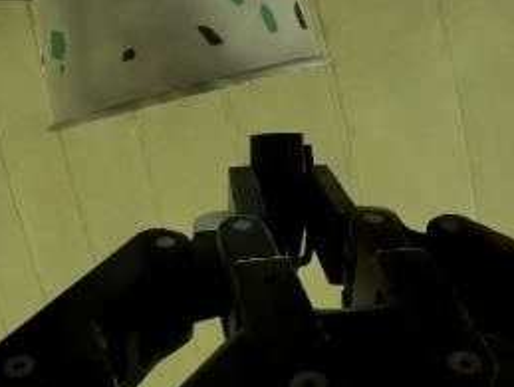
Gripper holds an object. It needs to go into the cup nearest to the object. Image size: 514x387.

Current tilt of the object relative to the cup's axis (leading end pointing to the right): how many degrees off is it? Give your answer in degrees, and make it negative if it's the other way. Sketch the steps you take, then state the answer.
Leading end at (276, 133)
30 mm back along its center line: (278, 227)
If it were straight, that would be at (295, 224)
The difference has a component of 17.8 px to the left
At about 3.1 px/mm, that's 17.8 / 3.1 = 5.7 mm
Its tail end leans asin(5.7 / 30) = 11° that way, so its leading end points to the right
Answer: 11
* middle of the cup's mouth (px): (186, 96)
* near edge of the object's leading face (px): (278, 134)
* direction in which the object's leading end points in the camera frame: [-0.04, -0.99, -0.10]

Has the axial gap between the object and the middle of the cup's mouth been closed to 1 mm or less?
no
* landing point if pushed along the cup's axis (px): (263, 77)
